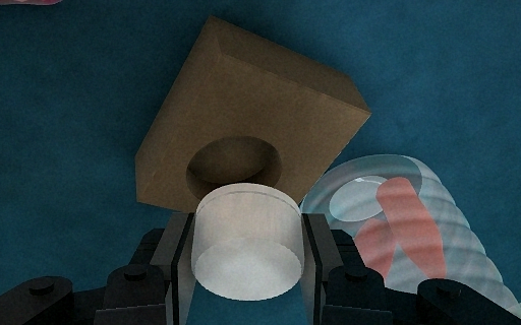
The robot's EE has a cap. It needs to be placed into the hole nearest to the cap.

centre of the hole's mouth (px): (235, 173)
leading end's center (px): (248, 217)
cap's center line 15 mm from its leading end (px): (248, 256)
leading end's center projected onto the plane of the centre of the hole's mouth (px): (236, 170)

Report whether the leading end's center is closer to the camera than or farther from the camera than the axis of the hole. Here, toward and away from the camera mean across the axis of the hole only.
closer

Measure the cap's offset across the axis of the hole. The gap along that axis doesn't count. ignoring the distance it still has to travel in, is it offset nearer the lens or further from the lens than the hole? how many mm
nearer the lens, 1.2 mm

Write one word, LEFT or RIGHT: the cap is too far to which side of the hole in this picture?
RIGHT

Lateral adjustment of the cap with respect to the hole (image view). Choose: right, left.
Left

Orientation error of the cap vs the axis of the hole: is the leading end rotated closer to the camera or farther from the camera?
farther
